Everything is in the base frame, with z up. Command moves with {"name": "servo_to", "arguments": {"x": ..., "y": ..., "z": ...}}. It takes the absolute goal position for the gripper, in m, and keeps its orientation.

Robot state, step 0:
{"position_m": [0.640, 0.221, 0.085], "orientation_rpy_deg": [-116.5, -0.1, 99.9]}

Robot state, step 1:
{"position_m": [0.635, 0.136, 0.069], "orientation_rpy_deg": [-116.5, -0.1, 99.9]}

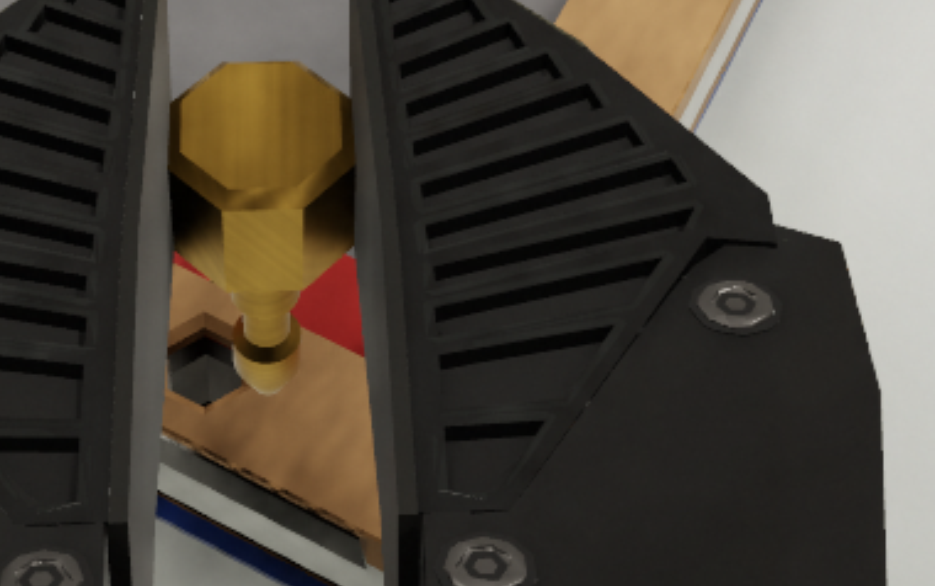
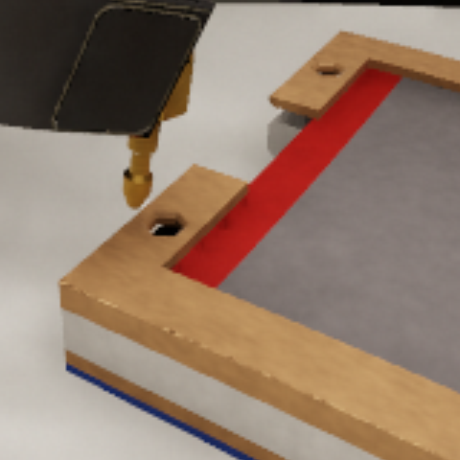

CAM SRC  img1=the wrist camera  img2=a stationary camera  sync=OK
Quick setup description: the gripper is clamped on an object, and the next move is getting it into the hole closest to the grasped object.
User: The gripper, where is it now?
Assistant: [0.635, 0.136, 0.069]

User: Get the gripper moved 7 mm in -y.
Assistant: {"name": "servo_to", "arguments": {"x": 0.635, "y": 0.129, "z": 0.069}}

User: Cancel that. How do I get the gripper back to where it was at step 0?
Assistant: {"name": "servo_to", "arguments": {"x": 0.640, "y": 0.221, "z": 0.085}}
